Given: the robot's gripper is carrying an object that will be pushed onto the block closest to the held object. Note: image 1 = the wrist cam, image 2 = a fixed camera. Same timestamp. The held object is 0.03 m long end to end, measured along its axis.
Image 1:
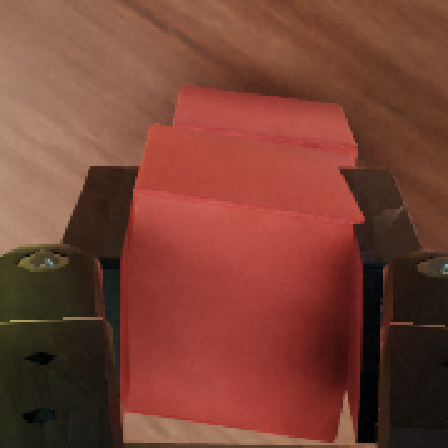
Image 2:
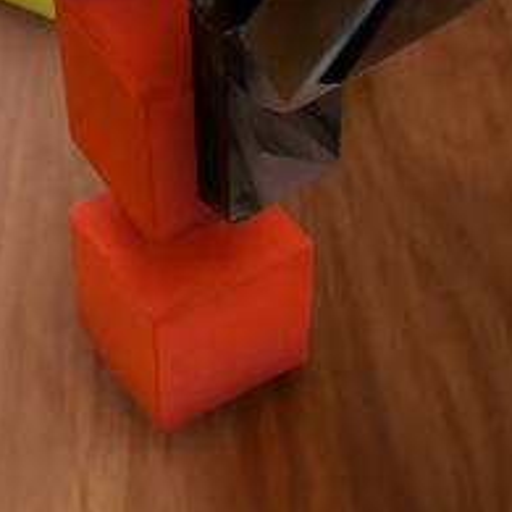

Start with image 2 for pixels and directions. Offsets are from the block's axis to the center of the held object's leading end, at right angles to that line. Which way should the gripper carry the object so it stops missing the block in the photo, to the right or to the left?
It should carry it to the left.

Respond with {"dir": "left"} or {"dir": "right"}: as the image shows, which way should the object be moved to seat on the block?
{"dir": "left"}

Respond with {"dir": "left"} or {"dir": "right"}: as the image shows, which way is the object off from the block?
{"dir": "right"}

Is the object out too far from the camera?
Yes

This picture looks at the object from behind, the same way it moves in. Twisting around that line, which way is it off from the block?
Clockwise.

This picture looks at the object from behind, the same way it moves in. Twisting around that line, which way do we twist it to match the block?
Counterclockwise.

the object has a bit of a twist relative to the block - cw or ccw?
cw

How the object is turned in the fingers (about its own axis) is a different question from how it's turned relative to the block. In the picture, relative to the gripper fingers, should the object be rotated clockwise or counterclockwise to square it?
It should be rotated counterclockwise.

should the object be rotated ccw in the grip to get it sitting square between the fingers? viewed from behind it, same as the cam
yes

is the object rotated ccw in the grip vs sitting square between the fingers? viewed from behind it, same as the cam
no
